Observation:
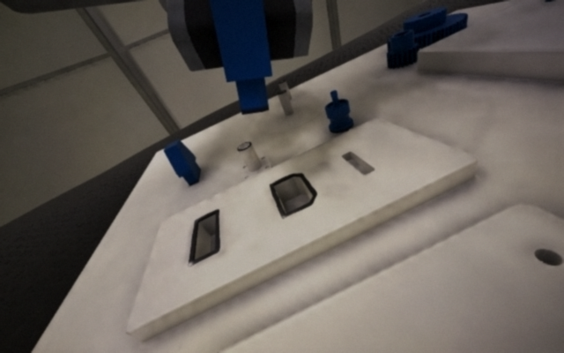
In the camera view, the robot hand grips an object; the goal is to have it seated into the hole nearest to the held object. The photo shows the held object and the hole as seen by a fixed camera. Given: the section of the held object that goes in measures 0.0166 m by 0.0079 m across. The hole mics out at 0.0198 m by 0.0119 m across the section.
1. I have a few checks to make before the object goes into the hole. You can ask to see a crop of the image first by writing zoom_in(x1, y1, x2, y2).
zoom_in(90, 0, 420, 330)
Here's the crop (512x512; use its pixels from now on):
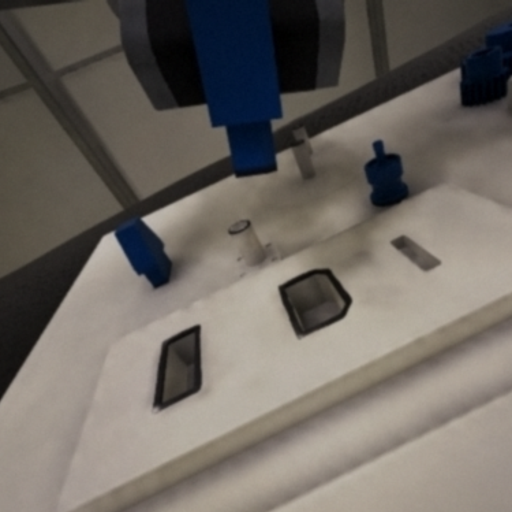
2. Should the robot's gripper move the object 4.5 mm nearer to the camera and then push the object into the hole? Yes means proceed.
No. Tilt the object's top 15° to the left and 7° nearer to the camera, pivoting on its lower end. Turn it 8° anticlockwise, as seen from its top. Then make that move, and push it straight in.
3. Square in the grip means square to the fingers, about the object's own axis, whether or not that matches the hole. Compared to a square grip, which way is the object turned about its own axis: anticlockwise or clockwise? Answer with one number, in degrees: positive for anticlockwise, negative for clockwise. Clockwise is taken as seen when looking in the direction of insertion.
0
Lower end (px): [257, 169]
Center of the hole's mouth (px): [313, 296]
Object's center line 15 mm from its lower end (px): [244, 86]
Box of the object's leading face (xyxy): [236, 163, 277, 177]
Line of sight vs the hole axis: 52°
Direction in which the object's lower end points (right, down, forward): [0.12, 0.90, 0.43]
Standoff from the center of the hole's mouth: 32.8 mm
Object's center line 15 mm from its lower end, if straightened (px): [223, 92]
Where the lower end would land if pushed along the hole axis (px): [310, 286]
